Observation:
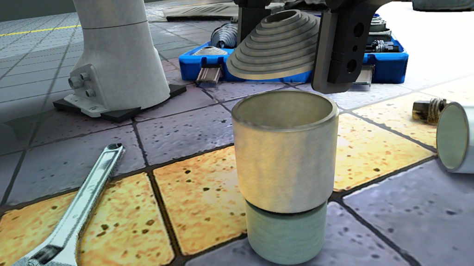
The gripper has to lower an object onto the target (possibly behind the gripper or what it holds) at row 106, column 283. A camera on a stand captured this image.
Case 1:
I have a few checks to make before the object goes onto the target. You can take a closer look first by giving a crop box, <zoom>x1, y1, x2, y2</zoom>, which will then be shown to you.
<zoom>190, 0, 410, 220</zoom>
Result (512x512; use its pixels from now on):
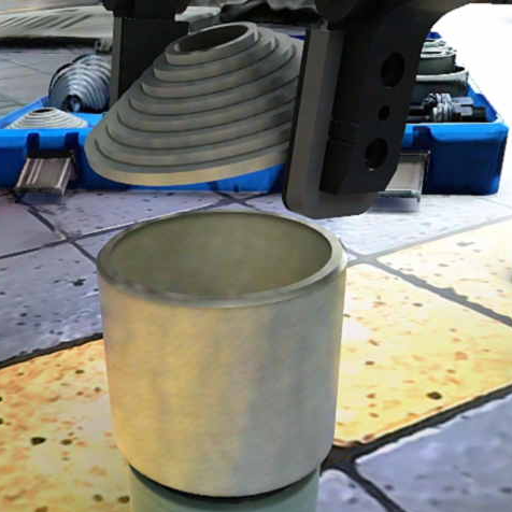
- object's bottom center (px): [225, 119]
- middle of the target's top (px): [218, 247]
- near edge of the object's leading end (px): [231, 179]
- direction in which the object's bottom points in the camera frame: [0.27, 0.81, 0.53]
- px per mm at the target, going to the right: 3.6
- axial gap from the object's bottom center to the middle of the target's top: 34.9 mm
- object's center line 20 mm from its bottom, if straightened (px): [225, 38]
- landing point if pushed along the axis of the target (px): [226, 244]

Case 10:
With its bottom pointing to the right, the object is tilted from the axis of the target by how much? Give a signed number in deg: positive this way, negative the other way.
10

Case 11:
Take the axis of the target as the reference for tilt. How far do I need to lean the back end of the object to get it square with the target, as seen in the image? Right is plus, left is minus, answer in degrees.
10°

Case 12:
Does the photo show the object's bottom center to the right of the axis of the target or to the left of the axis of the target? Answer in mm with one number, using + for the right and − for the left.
2.4

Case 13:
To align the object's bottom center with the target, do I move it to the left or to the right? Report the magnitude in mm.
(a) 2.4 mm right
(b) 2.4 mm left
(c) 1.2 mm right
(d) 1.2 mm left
b

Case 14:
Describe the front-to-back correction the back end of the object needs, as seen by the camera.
Leaning away from the camera

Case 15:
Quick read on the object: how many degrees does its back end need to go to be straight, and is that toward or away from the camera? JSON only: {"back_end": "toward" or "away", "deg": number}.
{"back_end": "away", "deg": 8}
